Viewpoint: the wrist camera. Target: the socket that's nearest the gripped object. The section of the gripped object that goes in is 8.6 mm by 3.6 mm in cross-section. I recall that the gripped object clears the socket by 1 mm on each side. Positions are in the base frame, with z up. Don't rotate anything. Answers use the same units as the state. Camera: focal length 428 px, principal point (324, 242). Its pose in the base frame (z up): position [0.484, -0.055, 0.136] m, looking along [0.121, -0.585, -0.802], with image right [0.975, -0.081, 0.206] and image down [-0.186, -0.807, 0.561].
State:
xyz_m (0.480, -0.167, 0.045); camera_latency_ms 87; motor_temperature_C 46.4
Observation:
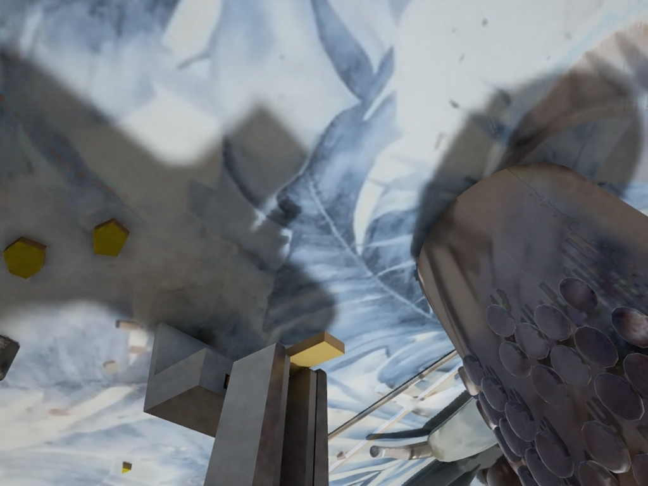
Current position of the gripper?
(0.480, -0.167, 0.045)
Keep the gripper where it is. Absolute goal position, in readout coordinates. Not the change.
(0.480, -0.167, 0.045)
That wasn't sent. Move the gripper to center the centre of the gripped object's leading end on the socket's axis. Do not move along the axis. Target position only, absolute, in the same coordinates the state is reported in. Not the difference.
(0.482, -0.169, 0.043)
